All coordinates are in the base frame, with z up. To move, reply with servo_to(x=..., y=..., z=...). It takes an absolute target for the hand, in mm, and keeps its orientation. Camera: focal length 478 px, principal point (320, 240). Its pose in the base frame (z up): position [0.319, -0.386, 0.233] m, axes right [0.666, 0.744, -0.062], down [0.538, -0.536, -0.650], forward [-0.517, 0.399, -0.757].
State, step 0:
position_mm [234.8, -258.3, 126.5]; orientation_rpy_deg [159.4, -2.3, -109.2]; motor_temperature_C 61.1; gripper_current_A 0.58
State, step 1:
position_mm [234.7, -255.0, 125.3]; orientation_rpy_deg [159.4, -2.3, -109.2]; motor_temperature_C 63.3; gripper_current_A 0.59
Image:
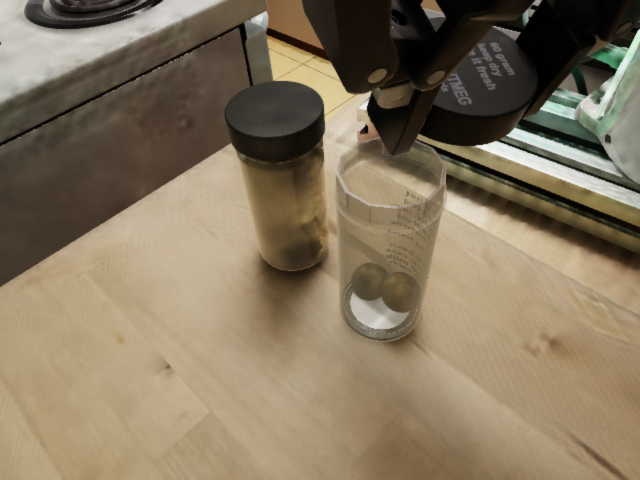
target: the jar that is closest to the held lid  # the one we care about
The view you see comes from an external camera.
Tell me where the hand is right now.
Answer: [234.7, -255.0, 125.3]
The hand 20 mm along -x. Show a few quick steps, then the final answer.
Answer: Now at [234.7, -255.0, 125.3]
Move by [-20.0, 0.0, 0.0]
x: 234.7 - 20.0 = 214.7
y: -255.0 + 0.0 = -255.0
z: 125.3 + 0.0 = 125.3
Answer: servo_to(x=214.7, y=-255.0, z=125.3)
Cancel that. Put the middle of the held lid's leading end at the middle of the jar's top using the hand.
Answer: servo_to(x=224.6, y=-273.5, z=94.7)
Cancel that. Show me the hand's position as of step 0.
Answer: [234.8, -258.3, 126.5]
